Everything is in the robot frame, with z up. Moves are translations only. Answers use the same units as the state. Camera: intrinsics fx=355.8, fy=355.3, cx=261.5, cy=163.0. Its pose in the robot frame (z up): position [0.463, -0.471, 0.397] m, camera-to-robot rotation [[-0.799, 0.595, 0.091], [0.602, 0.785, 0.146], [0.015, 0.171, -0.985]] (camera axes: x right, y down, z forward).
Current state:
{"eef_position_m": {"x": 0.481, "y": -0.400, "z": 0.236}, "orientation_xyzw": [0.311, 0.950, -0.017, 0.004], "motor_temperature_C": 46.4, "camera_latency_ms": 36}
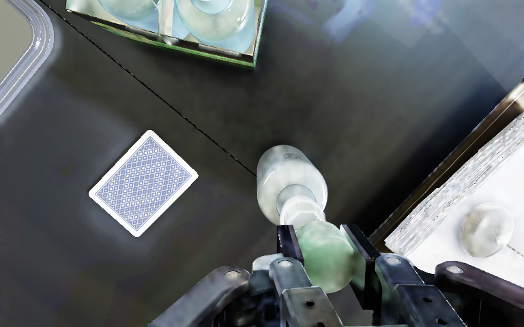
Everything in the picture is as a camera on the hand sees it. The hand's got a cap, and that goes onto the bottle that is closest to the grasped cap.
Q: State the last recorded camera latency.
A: 36 ms
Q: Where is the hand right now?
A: {"x": 0.481, "y": -0.400, "z": 0.236}
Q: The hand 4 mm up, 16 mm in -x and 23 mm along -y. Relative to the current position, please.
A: {"x": -0.016, "y": -0.023, "z": 0.004}
